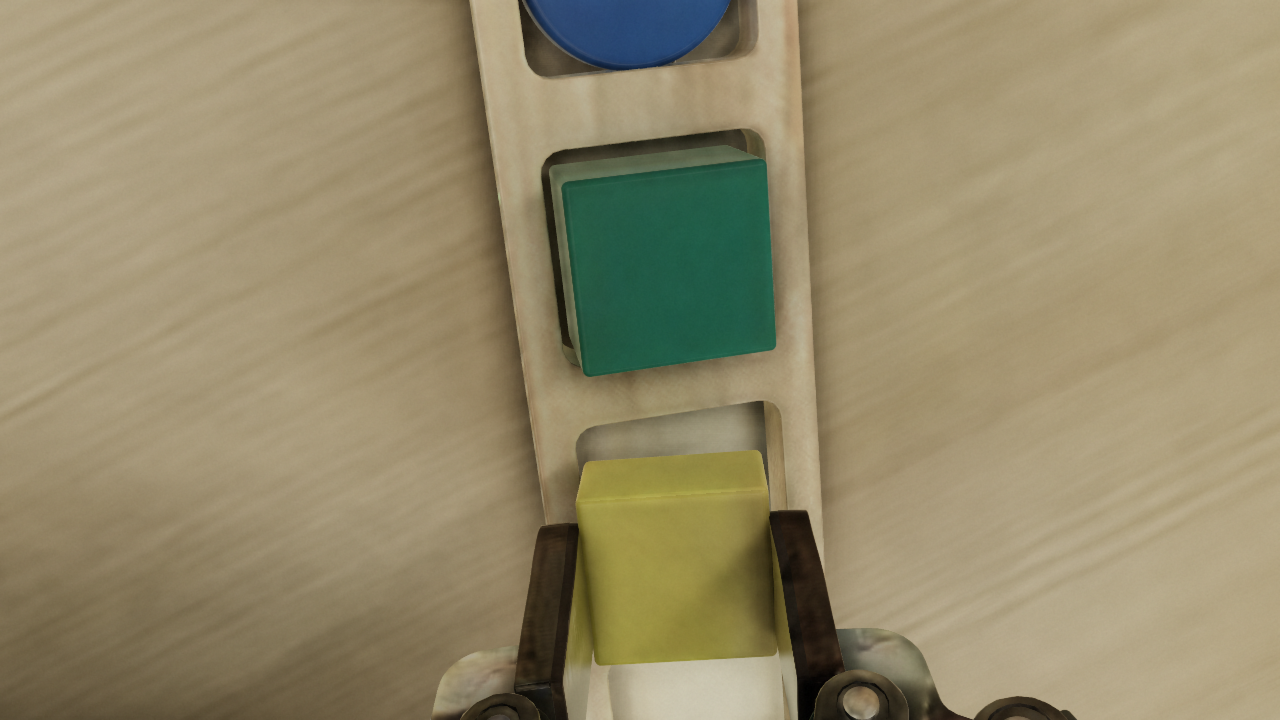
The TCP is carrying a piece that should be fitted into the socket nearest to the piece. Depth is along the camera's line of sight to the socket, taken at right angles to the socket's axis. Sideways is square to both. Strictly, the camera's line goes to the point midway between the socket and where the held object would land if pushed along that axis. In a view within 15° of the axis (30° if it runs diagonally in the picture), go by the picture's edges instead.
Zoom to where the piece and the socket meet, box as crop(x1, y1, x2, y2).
crop(340, 220, 840, 720)
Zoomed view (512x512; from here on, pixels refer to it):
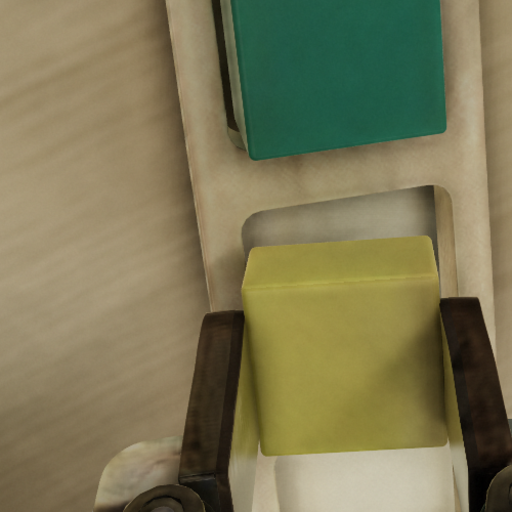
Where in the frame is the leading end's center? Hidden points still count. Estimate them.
(346, 321)
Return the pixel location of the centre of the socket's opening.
(355, 293)
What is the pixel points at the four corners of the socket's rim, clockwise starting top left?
(238, 214), (451, 180), (462, 365), (263, 401)
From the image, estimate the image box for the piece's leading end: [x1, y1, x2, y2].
[249, 232, 440, 404]
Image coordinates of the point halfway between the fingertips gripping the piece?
(345, 342)
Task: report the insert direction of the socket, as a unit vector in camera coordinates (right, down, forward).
[-0.17, -0.30, 0.94]
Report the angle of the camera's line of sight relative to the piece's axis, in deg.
28°
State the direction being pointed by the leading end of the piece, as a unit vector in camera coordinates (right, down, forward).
[0.04, -0.31, 0.95]
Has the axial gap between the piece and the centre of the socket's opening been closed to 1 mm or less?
No
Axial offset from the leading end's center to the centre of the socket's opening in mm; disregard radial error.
10.2 mm
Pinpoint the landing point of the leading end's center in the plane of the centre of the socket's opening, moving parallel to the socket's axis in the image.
(335, 296)
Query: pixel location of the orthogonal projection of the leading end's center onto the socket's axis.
(367, 318)
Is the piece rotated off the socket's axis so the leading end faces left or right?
Right
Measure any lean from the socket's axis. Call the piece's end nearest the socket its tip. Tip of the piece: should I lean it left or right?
Left.
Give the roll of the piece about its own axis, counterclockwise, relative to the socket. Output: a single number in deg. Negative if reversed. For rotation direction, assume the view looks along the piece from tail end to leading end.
-1
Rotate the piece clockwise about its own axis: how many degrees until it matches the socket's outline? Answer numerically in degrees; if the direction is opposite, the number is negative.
-1
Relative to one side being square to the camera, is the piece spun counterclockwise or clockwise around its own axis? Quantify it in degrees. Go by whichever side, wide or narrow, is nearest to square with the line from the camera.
Counterclockwise, 5°
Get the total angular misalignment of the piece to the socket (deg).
12°
